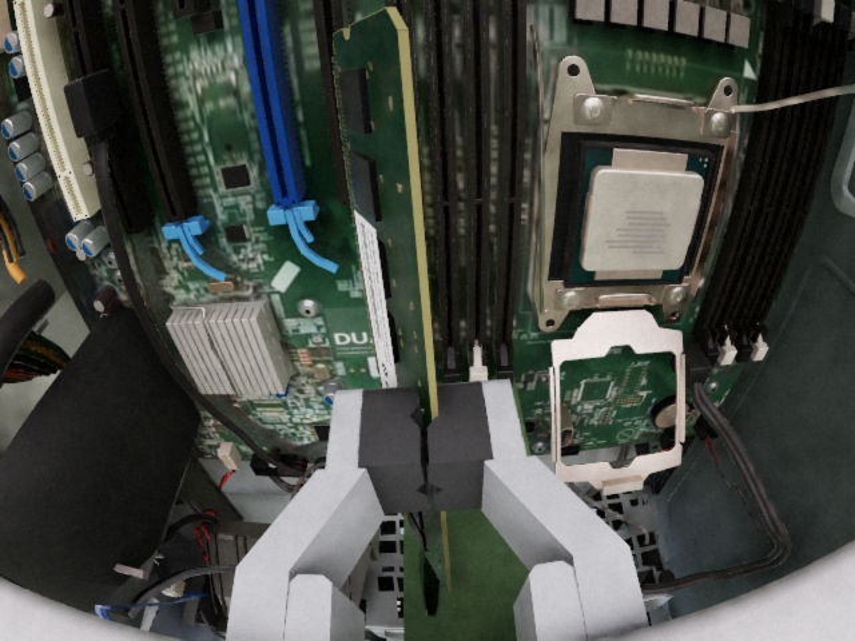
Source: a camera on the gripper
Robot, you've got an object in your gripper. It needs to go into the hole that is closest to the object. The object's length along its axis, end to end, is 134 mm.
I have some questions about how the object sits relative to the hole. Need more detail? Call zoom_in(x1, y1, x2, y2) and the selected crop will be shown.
zoom_in(190, 181, 650, 641)
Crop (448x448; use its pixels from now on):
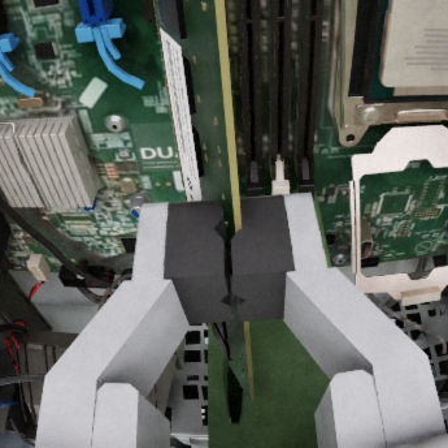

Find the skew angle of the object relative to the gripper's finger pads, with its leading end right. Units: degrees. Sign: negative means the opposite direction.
-1

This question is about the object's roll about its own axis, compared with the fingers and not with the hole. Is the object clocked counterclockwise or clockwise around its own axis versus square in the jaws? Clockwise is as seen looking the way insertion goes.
counterclockwise

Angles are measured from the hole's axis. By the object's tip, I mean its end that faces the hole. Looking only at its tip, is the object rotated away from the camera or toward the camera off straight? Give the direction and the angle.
Toward the camera, 7°

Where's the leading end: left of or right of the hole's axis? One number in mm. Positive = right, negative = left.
-0.1
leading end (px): (231, 364)
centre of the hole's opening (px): (233, 373)
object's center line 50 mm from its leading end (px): (216, 267)
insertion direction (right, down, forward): [0.05, 0.77, 0.64]
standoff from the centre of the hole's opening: 8.2 mm
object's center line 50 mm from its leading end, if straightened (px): (219, 288)
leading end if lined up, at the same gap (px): (231, 365)
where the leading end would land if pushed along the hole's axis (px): (232, 372)
